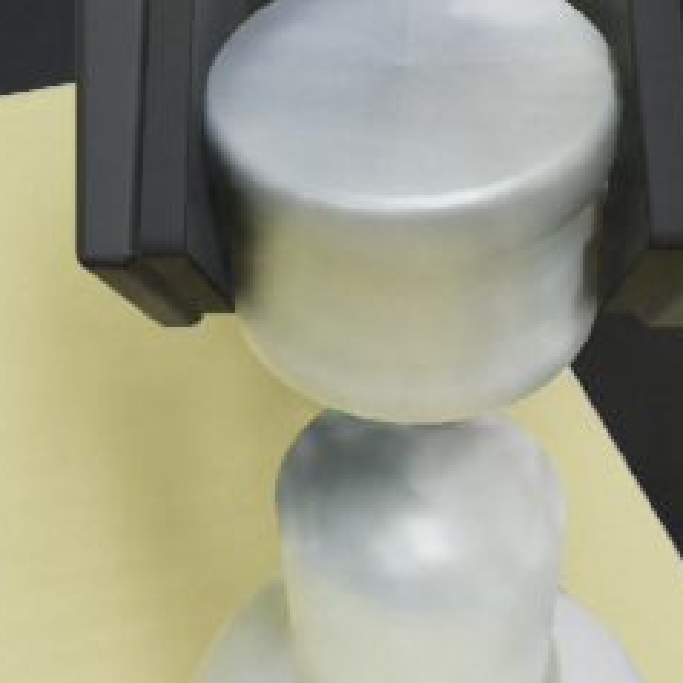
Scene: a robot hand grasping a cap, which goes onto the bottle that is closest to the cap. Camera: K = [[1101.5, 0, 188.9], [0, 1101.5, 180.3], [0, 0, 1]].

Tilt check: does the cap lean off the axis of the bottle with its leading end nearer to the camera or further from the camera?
Further
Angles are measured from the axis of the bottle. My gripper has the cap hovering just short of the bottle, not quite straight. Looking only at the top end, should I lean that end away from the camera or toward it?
Away from the camera.
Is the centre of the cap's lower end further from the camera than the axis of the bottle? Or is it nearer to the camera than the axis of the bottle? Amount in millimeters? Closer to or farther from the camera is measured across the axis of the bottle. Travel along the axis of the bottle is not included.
0 mm
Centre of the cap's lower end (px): (409,287)
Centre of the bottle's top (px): (416,491)
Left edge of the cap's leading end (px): (236,287)
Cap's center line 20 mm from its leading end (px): (404,92)
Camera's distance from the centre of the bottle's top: 11.2 cm
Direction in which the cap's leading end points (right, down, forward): [0.15, 0.75, 0.64]
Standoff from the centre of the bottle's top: 26 mm
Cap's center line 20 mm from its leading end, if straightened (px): (407,78)
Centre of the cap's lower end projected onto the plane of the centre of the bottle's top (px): (412,490)
